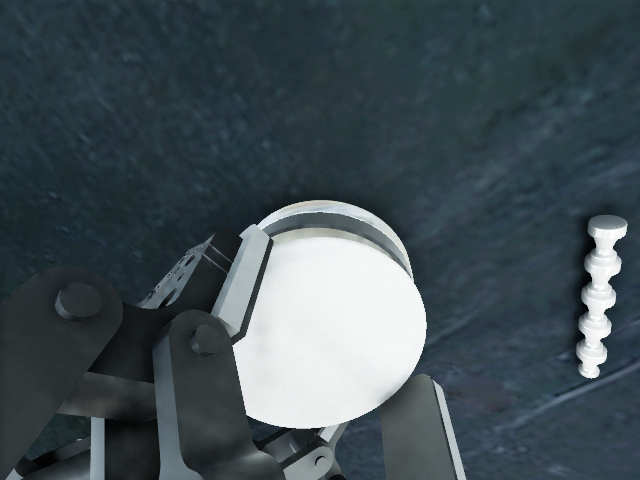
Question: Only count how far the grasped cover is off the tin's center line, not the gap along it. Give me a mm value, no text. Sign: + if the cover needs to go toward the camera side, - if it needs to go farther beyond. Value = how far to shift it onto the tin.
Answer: -5

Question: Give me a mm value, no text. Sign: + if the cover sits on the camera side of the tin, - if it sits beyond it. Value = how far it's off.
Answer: 5

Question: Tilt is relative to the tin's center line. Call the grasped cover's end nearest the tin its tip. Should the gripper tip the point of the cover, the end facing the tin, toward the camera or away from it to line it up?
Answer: Toward the camera

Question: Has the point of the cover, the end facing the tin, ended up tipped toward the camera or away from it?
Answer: Away from it

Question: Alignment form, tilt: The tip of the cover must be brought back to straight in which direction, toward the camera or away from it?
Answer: The tip must be brought back 10° toward the camera.

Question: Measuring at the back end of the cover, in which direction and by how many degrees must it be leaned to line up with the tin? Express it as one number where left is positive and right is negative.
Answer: +10°

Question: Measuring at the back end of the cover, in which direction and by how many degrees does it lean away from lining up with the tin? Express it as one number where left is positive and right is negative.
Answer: -10°

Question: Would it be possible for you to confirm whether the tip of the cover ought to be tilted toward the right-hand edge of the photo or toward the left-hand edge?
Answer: It ought to be tilted toward the right-hand edge.
